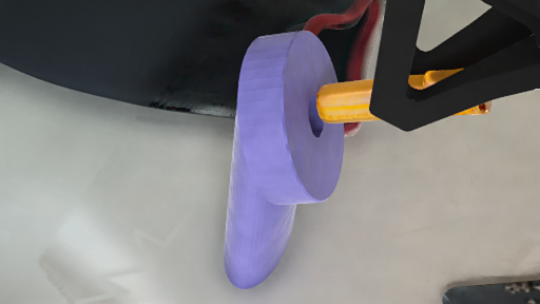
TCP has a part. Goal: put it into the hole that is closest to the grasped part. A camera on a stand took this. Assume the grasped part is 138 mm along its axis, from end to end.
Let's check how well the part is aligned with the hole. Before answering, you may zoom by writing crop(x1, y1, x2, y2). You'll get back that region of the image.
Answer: crop(250, 30, 380, 160)
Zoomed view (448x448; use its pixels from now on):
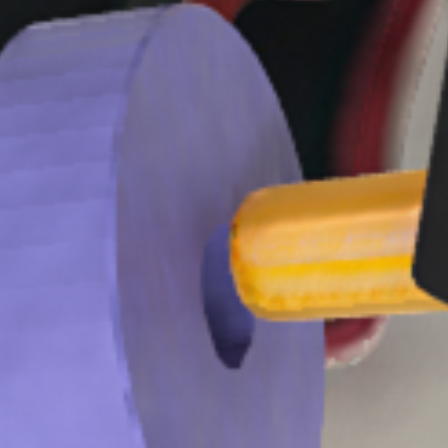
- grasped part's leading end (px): (243, 257)
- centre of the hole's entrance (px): (228, 296)
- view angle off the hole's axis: 69.7°
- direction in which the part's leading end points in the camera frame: [-0.92, 0.07, 0.38]
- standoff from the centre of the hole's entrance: 0.8 mm
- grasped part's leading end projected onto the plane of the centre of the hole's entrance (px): (235, 257)
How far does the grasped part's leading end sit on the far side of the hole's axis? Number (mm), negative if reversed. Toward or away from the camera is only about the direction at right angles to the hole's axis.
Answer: 3.0
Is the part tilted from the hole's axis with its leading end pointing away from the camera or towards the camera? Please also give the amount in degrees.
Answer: towards, 0.5°
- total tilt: 0.8°
